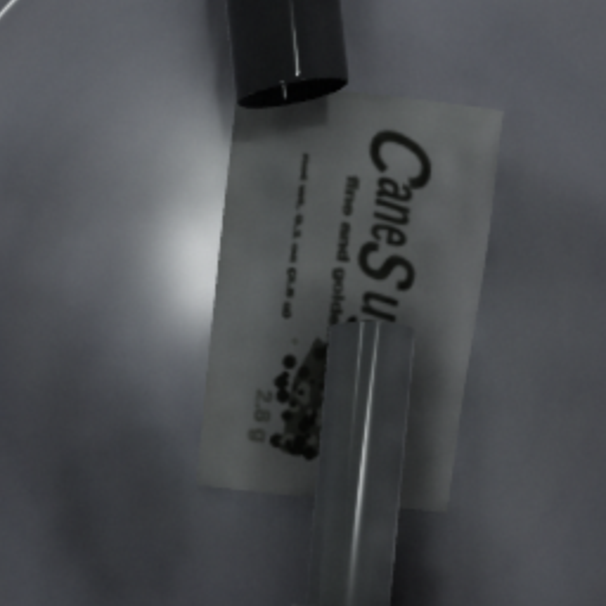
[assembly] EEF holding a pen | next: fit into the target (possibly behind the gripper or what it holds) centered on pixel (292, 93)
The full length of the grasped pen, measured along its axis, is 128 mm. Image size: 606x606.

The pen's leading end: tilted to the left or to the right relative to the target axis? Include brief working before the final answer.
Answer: Leading end at [372, 329]
30 mm back along its center line: [350, 561]
If it were straight, that would be at [394, 557]
The difference has a component of 44.0 px to the left
At about 7.77 px/mm, that's 44.0 / 7.77 = 5.7 mm
Its tail end leans asin(5.7 / 30) = 11° that way, so its leading end points to the right
So: right
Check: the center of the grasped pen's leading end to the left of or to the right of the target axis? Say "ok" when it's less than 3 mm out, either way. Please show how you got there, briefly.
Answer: Leading end at [372, 329], target at [292, 93]
Gap along the axis ≈ 30.9 mm
Pushed straight in, it lands at [347, 74]
Its miss has a component of 57.2 px to the right
Scale that way ≈ 8.18 px/mm
Offset = 57.2 / 8.18 = 7.0 mm
So: right
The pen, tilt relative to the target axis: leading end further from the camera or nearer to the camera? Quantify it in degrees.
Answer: 9 degrees further
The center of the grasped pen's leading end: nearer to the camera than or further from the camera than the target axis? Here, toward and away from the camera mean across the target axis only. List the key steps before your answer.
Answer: Leading end at [372, 329], target at [292, 93]
Gap along the axis ≈ 30.9 mm
Pushed straight in, it lands at [347, 74]
Its miss has a component of 7.9 px nearer to the camera
Scale that way ≈ 1.57 px/mm
Offset = 7.9 / 1.57 = 5.0 mm
So: nearer
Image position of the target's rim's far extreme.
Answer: [294, 103]
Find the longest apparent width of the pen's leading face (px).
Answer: 86
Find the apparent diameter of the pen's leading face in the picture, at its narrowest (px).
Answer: 15
